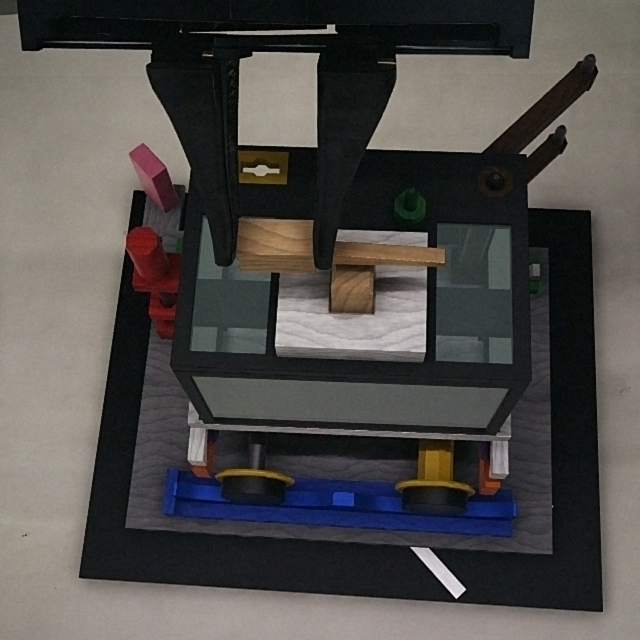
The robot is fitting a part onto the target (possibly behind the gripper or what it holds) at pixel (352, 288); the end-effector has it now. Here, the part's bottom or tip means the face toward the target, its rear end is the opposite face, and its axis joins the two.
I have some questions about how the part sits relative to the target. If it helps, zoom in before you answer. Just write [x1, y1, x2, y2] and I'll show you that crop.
[230, 160, 570, 500]
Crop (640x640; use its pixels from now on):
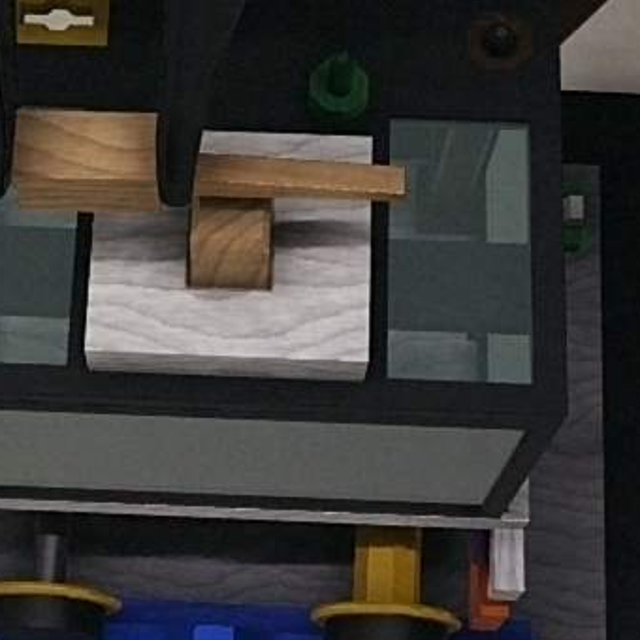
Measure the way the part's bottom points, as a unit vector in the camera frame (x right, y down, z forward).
[0.02, 0.31, 0.95]
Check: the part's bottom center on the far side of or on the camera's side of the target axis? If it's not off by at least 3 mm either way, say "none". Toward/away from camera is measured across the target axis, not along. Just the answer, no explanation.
none
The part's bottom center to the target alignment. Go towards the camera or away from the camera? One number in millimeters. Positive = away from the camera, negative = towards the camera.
-0.2
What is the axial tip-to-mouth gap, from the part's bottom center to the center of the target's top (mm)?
31.6 mm
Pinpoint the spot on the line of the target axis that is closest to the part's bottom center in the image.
[231, 183]
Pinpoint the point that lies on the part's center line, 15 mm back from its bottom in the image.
[212, 153]
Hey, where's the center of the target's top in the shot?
[230, 241]
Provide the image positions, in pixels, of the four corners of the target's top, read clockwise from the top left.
[98, 124], [373, 134], [370, 363], [82, 351]
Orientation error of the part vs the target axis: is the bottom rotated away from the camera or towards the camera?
Away
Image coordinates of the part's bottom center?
[212, 182]
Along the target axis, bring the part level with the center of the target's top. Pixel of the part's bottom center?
[213, 240]
